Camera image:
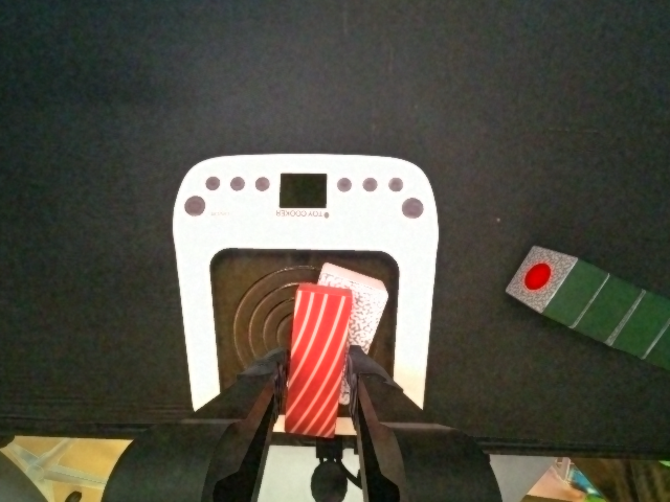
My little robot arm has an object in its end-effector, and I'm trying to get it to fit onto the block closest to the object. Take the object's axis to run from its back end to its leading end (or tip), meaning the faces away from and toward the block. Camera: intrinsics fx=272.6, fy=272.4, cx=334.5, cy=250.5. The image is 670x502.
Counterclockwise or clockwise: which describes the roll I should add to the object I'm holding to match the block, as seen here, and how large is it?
Clockwise, 11°.
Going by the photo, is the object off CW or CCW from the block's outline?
It's off 11° CCW.
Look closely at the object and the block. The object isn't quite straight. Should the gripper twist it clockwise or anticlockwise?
clockwise
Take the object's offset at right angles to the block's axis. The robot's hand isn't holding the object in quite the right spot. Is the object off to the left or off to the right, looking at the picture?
It's off to the left.
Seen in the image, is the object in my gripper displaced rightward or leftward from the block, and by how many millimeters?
Leftward, 8 mm
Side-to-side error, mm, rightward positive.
-8 mm
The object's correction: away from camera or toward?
Toward the camera.
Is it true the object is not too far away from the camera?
No
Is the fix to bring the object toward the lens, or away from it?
Toward the lens, 2 mm.
